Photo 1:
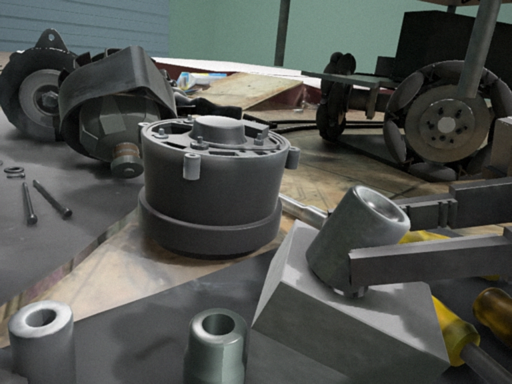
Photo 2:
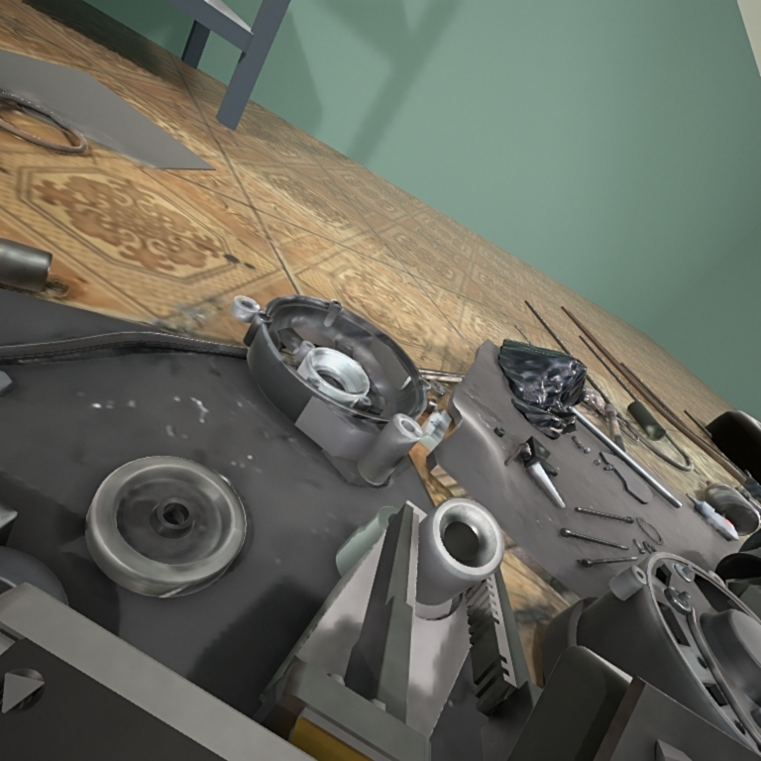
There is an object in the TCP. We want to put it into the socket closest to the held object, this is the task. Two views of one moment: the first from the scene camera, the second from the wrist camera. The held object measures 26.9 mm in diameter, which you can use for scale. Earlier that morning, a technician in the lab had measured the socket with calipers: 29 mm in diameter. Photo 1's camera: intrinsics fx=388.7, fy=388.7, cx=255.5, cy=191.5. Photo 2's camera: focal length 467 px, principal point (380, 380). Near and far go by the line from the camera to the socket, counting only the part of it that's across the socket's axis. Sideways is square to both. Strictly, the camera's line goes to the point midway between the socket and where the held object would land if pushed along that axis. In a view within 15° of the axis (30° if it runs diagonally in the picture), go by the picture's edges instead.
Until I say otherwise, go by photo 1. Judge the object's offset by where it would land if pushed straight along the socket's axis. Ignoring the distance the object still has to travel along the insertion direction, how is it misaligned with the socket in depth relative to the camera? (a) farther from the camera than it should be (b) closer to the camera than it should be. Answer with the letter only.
b
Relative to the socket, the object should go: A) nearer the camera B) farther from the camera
B
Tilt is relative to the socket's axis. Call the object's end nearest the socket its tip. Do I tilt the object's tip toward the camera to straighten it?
No.
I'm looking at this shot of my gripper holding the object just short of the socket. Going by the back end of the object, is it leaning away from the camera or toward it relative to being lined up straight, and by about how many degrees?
Away from the camera, 5°
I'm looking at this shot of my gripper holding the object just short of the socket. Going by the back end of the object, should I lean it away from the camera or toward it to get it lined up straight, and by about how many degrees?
Toward the camera, 5°
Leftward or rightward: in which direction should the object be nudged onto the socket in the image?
Rightward
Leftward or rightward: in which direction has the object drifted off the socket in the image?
Leftward
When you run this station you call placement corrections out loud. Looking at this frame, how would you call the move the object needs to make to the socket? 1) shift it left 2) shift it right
2
